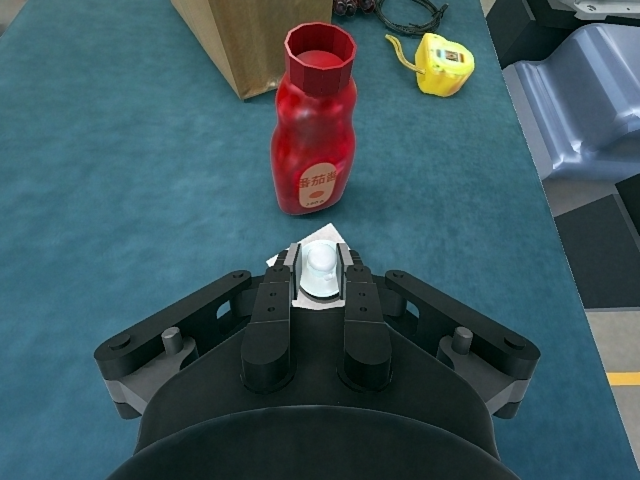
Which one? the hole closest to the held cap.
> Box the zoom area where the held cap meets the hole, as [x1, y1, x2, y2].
[290, 220, 390, 320]
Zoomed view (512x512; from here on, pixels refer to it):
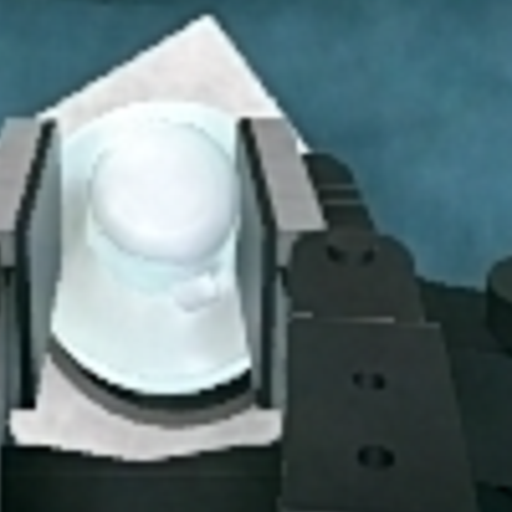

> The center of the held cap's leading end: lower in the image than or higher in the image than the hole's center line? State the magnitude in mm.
Higher, 1 mm

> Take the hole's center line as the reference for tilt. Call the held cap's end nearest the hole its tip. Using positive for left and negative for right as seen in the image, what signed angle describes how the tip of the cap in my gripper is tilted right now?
-6°

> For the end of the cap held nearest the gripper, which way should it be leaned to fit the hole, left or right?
right

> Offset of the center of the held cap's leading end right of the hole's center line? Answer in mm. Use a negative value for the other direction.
-2

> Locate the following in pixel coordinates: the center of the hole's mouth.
(175, 275)

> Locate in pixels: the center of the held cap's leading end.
(167, 258)

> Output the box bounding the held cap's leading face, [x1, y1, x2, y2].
[34, 133, 301, 393]

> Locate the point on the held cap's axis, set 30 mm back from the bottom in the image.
(164, 198)

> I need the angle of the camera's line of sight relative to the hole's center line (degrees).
12 degrees

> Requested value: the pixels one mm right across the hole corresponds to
6.0

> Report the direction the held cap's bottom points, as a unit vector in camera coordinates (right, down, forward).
[0.03, 0.38, 0.92]

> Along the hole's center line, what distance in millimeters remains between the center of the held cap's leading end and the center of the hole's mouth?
Can't tell exactly when looking along the axis: roughly 0 to 19 mm. A side view would settle it.

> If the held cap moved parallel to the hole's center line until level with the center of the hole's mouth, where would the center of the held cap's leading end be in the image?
(161, 271)
